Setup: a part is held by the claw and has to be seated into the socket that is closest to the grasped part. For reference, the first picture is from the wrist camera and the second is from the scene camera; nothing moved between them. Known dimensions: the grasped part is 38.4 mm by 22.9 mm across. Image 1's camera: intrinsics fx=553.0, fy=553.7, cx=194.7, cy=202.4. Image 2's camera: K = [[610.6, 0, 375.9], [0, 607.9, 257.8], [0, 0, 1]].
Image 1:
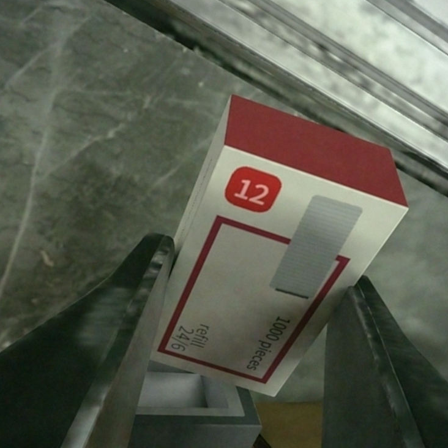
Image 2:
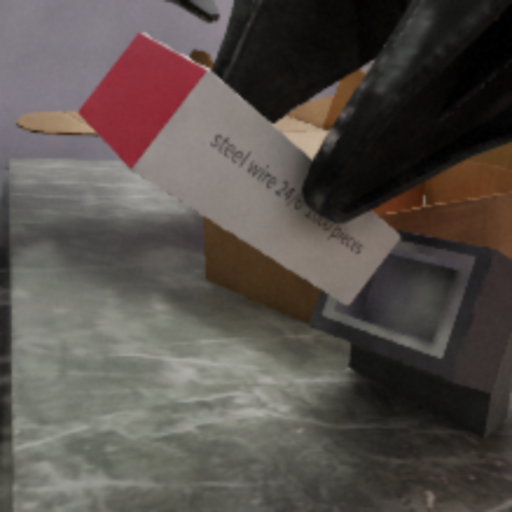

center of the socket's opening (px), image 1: (159, 373)
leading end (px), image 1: (210, 342)
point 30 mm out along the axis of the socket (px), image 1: (188, 299)
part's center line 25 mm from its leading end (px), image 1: (242, 283)
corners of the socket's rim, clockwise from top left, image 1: (92, 339), (211, 347), (229, 408), (96, 405)
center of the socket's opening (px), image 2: (392, 288)
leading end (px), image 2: (335, 241)
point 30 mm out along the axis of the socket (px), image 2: (325, 258)
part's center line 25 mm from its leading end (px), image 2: (276, 197)
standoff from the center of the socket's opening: 21 mm
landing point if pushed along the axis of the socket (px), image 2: (379, 262)
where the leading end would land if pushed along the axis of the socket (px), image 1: (189, 391)
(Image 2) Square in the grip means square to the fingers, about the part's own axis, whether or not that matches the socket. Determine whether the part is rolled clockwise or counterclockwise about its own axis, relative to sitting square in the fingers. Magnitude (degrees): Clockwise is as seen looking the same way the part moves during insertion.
1 deg counterclockwise
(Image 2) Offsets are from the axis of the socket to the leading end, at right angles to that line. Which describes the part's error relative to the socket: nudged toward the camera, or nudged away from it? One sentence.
It's nudged away from the camera.
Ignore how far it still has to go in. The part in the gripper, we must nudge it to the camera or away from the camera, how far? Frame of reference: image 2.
To the camera, 9 mm.
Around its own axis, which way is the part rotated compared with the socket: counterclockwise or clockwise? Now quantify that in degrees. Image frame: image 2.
17 deg clockwise
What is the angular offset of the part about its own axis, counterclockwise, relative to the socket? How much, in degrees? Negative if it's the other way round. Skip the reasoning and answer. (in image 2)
-17
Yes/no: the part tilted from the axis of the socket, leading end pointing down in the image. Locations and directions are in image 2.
yes
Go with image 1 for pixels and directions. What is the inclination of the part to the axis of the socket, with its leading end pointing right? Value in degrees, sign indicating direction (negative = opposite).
-3
